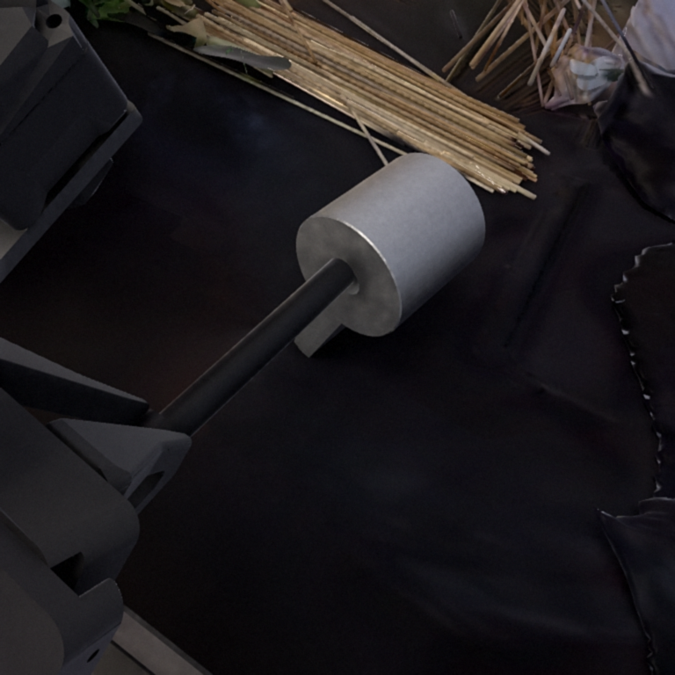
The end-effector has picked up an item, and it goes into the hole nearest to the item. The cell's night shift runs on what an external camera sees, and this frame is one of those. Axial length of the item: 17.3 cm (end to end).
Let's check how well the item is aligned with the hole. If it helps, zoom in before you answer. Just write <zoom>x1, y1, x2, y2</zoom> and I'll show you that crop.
<zoom>240, 210, 420, 390</zoom>
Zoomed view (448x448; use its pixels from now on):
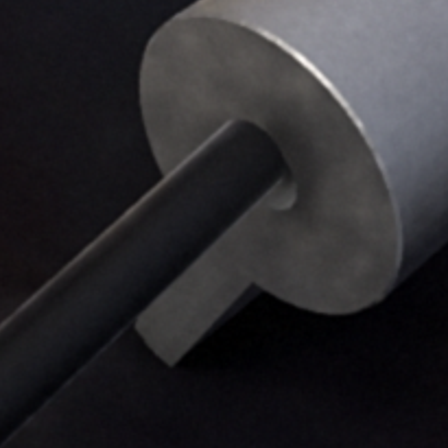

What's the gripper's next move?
Swing the item's tail end 4 degrees toward the top of the picture, pivoting on its leading end. Move the item 3.2 mm toward the bottom of the picture and 10.0 mm to the far side. Then slide it straight in.
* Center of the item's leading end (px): (254, 152)
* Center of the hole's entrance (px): (262, 171)
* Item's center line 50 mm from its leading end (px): (37, 350)
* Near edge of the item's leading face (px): (272, 137)
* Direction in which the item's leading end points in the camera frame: [0.61, -0.61, 0.51]
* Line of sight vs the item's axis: 55 degrees
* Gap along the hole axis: 5.7 mm
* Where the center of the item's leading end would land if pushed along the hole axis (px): (277, 133)
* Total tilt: 4 degrees
